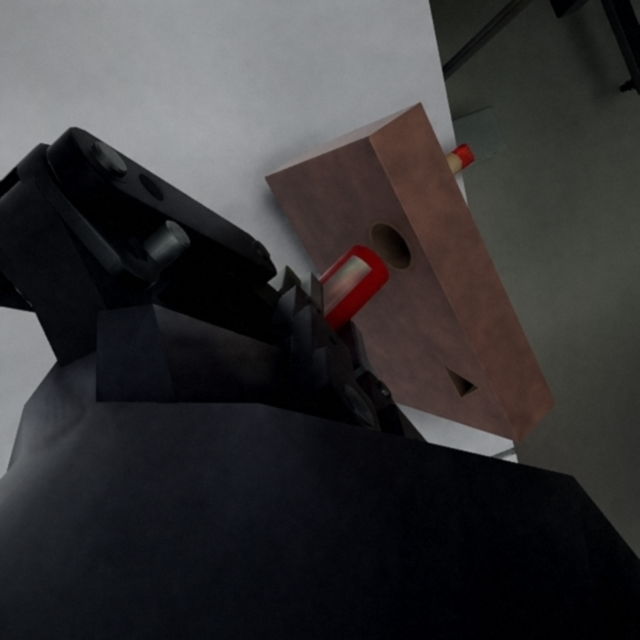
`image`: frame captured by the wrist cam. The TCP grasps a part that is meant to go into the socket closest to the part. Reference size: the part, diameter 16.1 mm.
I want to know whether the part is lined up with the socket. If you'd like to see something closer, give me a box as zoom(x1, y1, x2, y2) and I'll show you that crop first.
zoom(290, 170, 460, 340)
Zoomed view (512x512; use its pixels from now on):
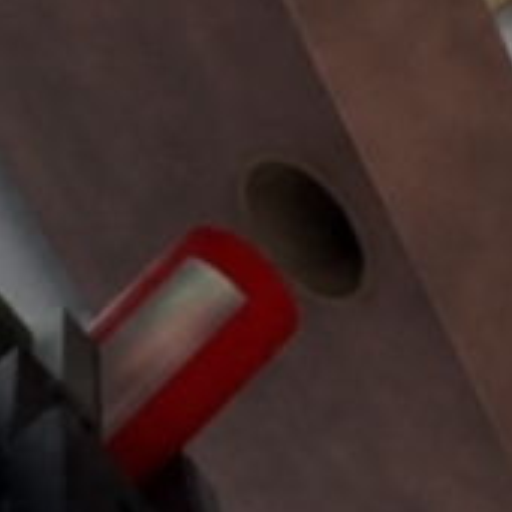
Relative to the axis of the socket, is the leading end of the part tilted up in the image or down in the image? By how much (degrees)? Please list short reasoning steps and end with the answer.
Leading end at (240, 282)
20 mm back along its center line: (119, 404)
If it were straight, that would be at (107, 387)
The difference has a component of 21.1 px down in the image
At about 9.58 px/mm, that's 21.1 / 9.58 = 2.2 mm
Its rear end leans asin(2.2 / 20) = 6° that way, so its leading end points up in the image
So: 6° up
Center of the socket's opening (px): (303, 230)
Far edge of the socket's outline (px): (271, 255)
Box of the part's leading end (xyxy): [183, 223, 299, 339]
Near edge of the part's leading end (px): (269, 260)
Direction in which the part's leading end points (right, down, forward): [0.66, -0.67, 0.34]
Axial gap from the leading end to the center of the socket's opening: 11.6 mm
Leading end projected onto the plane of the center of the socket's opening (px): (313, 225)
